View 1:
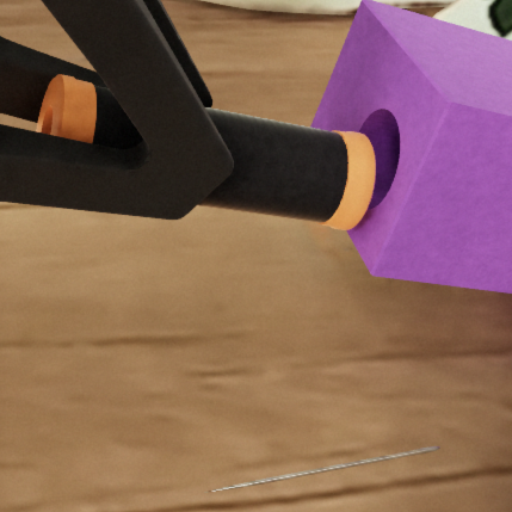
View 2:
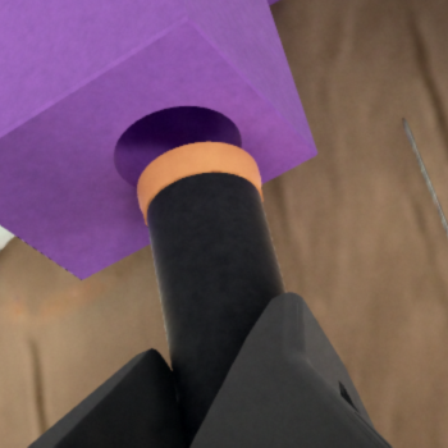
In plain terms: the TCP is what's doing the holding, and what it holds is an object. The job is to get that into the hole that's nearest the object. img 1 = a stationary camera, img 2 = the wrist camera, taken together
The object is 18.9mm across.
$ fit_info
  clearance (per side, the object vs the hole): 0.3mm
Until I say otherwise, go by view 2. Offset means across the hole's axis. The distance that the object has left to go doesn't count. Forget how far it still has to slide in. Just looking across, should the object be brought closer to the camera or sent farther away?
closer

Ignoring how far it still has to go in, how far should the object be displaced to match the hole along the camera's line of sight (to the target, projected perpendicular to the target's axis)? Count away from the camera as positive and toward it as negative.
-6 mm

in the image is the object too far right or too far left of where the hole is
too far right

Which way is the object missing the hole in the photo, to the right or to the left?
It's missing it to the right.

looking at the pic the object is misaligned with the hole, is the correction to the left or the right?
to the left
